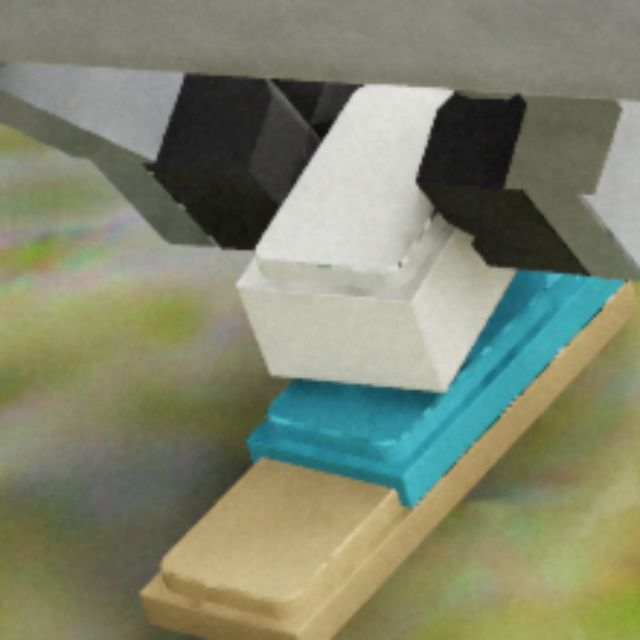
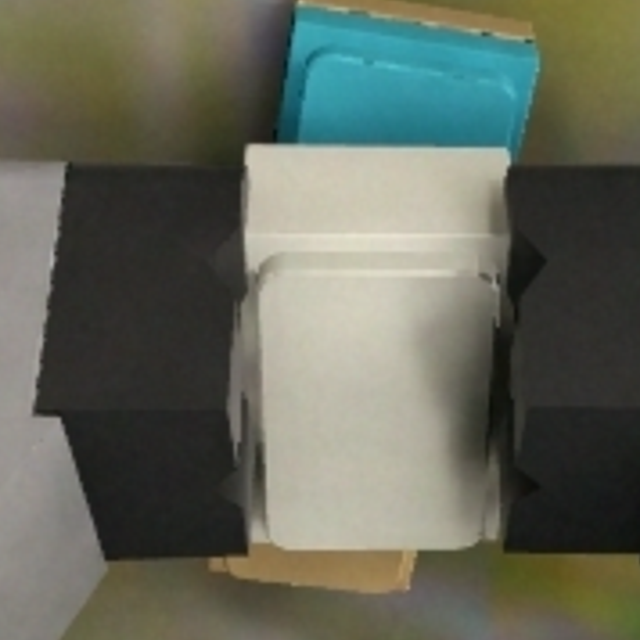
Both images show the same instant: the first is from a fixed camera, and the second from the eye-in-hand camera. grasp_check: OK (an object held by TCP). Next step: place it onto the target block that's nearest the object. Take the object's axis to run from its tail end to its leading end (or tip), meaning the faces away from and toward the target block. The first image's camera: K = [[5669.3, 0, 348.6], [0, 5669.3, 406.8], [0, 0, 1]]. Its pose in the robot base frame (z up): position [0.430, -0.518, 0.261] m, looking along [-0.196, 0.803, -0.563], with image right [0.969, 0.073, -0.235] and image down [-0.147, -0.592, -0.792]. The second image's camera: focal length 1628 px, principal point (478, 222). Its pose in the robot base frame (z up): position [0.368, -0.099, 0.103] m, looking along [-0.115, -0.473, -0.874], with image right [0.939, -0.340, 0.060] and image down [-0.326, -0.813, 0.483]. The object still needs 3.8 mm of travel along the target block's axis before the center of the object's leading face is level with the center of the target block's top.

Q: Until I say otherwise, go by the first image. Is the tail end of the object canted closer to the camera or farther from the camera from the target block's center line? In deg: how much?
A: closer, 4.4°
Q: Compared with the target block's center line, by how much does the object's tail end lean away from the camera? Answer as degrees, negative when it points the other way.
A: -4.4
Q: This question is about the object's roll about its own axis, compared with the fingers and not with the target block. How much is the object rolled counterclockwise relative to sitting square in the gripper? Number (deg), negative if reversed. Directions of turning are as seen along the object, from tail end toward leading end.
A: -0.3
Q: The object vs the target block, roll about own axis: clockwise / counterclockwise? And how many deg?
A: counterclockwise, 9.0°
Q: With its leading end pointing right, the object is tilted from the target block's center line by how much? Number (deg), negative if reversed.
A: +3.2
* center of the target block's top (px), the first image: (429, 322)
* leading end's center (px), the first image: (418, 284)
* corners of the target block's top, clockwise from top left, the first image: (463, 203), (601, 231), (394, 448), (254, 415)
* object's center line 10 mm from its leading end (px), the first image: (383, 189)
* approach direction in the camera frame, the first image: [0.23, 0.79, 0.56]
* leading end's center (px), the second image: (375, 302)
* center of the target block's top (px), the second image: (376, 271)
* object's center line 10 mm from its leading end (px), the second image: (376, 404)
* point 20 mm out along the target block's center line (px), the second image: (378, 454)
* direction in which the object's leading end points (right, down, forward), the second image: [-0.05, -0.56, 0.82]
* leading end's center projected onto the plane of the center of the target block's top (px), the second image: (375, 272)
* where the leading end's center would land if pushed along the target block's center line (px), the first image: (428, 322)
